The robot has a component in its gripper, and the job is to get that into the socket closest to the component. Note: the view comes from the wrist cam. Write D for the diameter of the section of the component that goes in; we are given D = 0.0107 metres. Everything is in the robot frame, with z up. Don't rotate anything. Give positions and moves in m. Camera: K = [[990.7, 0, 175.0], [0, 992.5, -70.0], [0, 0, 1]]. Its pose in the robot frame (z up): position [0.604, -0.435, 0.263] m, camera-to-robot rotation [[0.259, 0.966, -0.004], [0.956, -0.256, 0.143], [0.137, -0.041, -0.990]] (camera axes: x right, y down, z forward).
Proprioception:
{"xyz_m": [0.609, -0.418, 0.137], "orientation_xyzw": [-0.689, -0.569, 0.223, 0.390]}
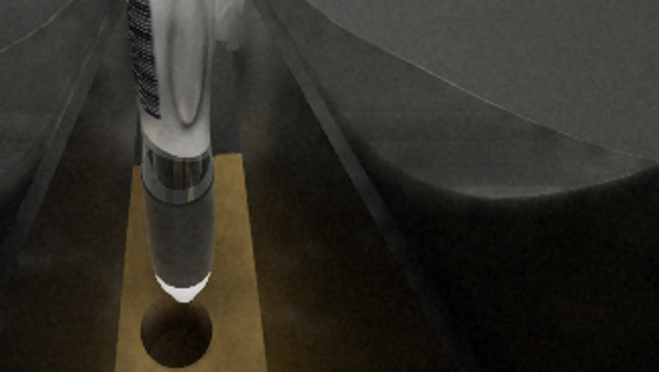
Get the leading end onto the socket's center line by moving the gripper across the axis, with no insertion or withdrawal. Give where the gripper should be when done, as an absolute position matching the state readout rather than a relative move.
[0.614, -0.421, 0.141]
